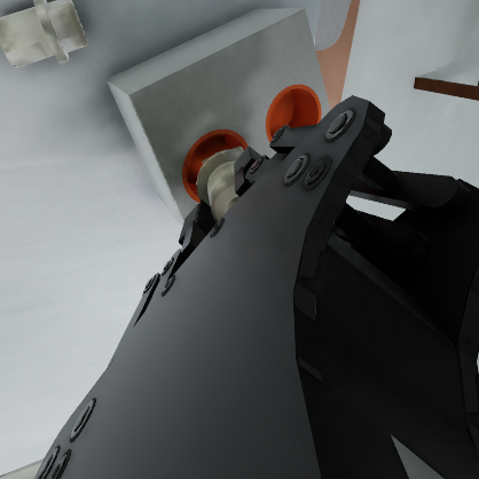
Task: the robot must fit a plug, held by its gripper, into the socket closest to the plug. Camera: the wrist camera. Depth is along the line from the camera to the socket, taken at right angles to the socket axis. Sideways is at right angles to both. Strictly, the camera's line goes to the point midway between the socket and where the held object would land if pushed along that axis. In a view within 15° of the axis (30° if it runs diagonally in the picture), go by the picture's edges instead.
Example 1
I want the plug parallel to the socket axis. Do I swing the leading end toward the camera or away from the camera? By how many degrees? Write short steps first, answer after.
Leading end at (228, 171)
20 mm back along its center line: (236, 195)
If it were straight, that would be at (257, 192)
The difference has a component of 12.5 px toward the camera
At about 2.16 px/mm, that's 12.5 / 2.16 = 5.8 mm
Its rear end leans asin(5.8 / 20) = 17° that way, so its leading end points away from the camera
So: toward, 17°
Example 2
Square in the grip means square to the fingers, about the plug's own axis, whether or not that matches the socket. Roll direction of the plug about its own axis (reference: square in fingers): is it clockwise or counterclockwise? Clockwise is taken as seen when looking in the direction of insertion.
clockwise
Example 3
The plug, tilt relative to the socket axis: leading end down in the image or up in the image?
up
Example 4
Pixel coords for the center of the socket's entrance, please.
(217, 167)
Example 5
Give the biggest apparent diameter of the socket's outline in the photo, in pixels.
70 px
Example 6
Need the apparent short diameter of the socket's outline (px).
56 px
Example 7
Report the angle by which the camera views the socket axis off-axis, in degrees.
37°
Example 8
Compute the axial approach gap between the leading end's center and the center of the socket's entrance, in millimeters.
6.0 mm
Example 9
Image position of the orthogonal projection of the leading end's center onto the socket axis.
(225, 172)
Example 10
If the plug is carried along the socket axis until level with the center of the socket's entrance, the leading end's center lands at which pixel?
(221, 165)
